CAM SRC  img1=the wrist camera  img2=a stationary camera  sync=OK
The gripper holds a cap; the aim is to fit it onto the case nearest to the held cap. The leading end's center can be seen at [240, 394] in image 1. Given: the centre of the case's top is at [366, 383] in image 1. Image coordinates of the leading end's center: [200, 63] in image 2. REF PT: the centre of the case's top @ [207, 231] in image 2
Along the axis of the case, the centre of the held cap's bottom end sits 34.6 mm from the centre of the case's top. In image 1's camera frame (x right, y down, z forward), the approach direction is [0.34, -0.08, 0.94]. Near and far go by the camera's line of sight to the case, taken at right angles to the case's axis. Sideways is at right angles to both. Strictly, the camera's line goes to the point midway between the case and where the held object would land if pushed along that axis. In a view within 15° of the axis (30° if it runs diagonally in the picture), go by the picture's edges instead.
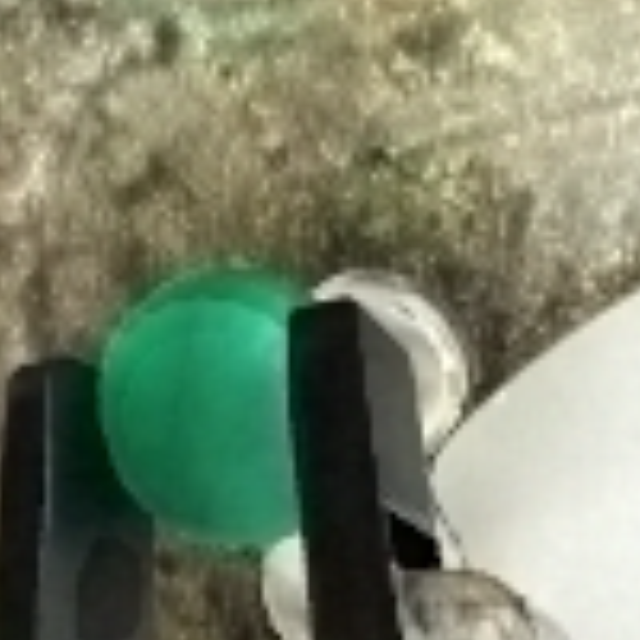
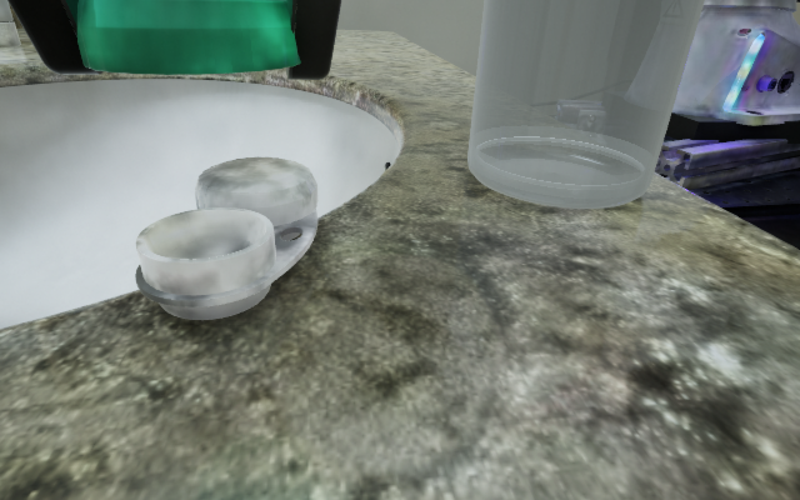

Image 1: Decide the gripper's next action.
Shift the cap 8 mm right and 10 mm toward the bottom of the picture. Then push it straight on.
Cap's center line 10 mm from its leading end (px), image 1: [213, 428]
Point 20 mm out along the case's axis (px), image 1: [333, 436]
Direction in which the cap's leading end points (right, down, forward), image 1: [0.31, -0.10, 0.95]
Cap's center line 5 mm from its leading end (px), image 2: [195, 28]
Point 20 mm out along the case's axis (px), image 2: [192, 136]
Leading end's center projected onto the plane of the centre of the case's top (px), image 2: [227, 255]
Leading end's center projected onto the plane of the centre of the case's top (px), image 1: [316, 312]

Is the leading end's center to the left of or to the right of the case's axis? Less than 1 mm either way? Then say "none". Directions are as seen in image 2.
Right

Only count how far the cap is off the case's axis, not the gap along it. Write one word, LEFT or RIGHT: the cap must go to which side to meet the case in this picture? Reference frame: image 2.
LEFT
